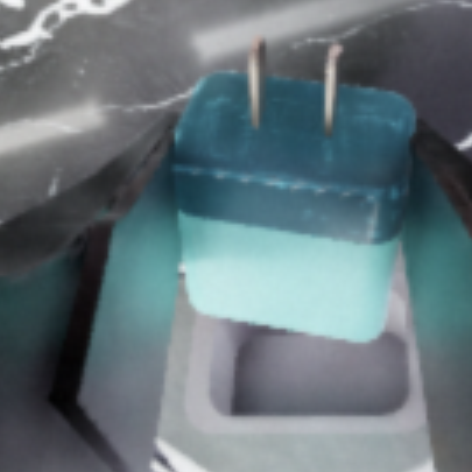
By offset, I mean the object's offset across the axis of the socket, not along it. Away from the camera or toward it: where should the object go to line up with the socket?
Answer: Toward it
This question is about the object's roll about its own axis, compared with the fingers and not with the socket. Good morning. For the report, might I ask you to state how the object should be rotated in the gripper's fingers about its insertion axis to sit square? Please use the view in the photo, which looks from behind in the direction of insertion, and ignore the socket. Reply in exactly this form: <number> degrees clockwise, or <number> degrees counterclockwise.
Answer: 10 degrees counterclockwise
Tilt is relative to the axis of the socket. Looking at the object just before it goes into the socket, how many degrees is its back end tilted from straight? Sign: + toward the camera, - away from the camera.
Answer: -5°
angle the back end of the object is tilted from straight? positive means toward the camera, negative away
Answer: -5°
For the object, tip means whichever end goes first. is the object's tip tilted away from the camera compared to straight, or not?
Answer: no
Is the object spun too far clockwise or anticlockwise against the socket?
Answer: clockwise
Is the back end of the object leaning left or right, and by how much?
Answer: Right, 10°
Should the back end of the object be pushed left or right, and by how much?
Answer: Left, 10°
